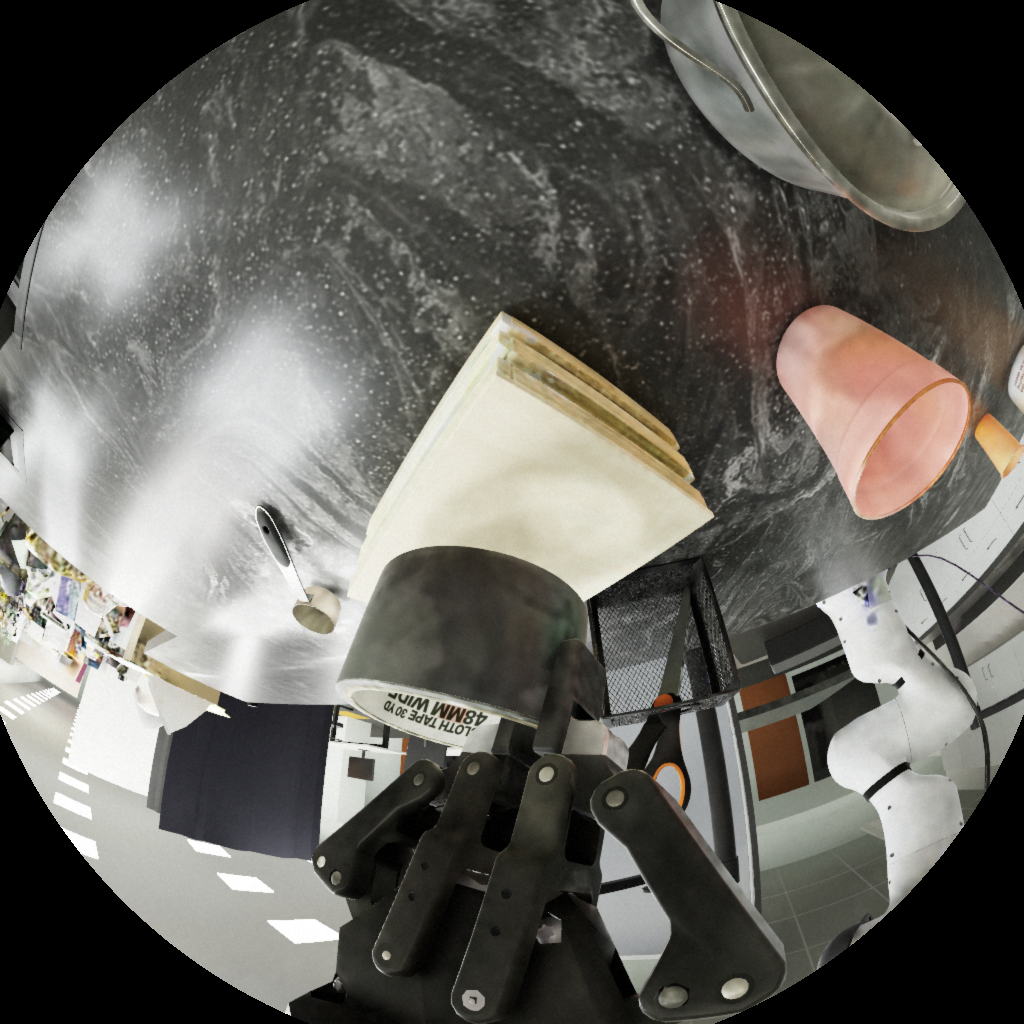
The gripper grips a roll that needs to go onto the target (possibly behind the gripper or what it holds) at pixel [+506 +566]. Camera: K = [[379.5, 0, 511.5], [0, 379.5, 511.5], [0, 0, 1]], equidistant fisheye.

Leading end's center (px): (480, 614)
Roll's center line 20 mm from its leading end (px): (469, 657)
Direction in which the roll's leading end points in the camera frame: [0.16, -0.69, 0.70]
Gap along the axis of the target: 26 mm
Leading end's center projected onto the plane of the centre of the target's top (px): (482, 562)
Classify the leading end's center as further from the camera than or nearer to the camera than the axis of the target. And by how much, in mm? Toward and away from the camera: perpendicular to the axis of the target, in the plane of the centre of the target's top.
3 mm nearer
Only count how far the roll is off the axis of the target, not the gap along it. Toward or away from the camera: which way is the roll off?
Toward the camera
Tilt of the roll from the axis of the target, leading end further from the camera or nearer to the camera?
Further
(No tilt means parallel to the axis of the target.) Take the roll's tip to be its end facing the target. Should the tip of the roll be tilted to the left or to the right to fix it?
The tip should be tilted to the left.
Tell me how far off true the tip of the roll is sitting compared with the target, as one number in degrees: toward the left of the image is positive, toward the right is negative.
-11°
